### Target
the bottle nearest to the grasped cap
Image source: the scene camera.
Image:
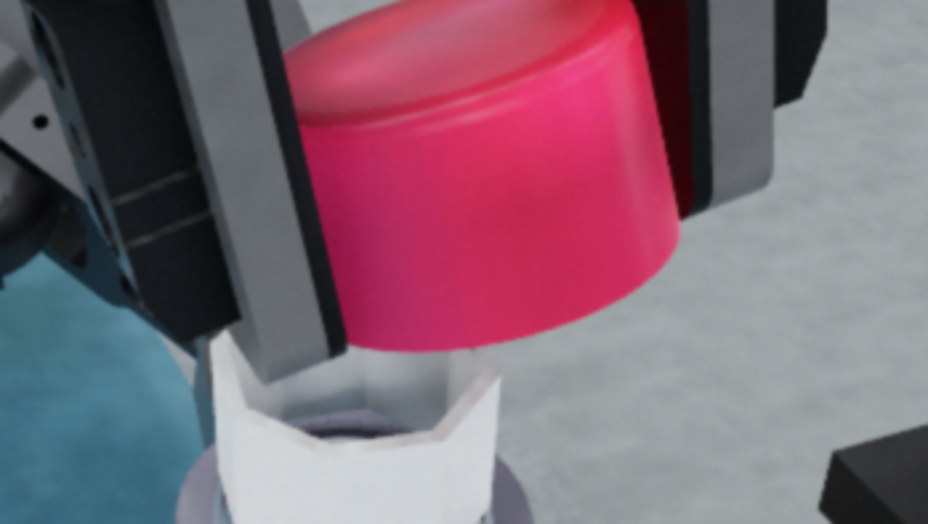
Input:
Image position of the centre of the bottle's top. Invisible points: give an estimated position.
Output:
(351, 358)

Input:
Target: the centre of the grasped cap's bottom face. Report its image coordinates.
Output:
(481, 259)

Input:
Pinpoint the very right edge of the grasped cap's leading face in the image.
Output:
(679, 220)

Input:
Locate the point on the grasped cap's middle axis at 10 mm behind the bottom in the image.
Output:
(453, 147)

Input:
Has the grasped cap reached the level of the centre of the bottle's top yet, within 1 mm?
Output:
No

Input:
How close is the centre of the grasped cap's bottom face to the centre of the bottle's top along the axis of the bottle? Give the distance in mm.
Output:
11.2 mm

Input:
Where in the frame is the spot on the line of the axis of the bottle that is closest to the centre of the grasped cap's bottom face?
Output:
(352, 257)

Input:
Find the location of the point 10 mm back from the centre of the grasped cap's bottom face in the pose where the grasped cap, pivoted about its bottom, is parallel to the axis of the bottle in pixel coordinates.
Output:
(487, 157)

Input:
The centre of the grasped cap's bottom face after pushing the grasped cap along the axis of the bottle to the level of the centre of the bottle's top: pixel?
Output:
(474, 362)

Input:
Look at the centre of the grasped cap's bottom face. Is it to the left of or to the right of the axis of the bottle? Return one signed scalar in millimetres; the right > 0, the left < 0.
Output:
10.1

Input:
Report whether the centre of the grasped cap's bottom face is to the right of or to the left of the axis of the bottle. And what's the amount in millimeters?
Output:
10.1 mm right

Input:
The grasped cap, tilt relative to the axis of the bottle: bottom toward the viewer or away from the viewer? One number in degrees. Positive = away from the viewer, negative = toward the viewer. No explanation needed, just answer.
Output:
-13

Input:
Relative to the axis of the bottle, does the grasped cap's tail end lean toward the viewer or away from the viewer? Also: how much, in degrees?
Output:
13° away

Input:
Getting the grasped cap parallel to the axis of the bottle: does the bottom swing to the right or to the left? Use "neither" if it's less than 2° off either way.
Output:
Left

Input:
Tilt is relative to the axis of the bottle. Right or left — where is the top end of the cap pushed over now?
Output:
It is pushed over to the left.
